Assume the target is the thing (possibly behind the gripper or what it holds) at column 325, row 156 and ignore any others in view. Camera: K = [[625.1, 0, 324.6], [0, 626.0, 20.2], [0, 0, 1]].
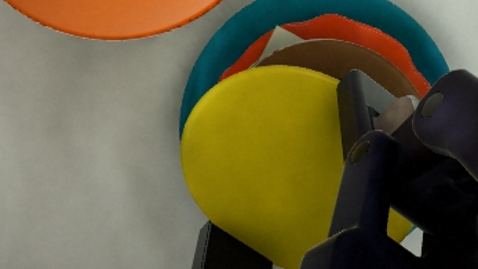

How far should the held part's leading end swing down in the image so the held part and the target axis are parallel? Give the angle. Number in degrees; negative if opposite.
+16

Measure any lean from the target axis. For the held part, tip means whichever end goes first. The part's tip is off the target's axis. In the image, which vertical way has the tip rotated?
Up

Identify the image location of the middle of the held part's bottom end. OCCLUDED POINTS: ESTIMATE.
[300, 172]

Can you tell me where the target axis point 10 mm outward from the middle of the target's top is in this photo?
[327, 165]

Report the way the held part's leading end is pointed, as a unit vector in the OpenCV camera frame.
[-0.05, -0.31, 0.95]

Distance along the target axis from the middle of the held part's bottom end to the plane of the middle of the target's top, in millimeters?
Unclear from nearly end-on: probably 3 to 23 mm. A look from the side would settle it.

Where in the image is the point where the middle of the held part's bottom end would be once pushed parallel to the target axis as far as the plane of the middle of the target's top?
[300, 157]

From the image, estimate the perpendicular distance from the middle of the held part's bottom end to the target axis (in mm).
7.7 mm
